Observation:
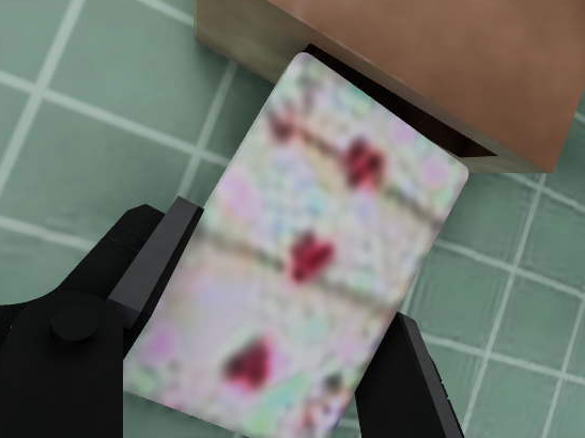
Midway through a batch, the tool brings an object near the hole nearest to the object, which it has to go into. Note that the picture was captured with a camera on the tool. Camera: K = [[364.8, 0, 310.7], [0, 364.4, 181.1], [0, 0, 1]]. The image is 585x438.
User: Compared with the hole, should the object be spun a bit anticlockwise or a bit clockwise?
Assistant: clockwise
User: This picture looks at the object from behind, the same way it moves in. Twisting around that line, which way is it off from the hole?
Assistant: Counterclockwise.
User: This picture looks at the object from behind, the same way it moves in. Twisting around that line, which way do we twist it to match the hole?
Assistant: Clockwise.
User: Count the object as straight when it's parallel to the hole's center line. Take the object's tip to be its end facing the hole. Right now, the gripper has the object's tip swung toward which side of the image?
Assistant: Right
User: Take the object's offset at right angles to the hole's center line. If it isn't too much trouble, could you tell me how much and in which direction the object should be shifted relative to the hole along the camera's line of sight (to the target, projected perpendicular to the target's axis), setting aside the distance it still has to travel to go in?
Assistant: 1.7 mm away from the camera
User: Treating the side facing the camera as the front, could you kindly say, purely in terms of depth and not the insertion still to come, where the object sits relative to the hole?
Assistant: In front of it
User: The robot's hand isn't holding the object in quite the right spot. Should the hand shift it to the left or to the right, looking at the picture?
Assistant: It should shift it to the right.
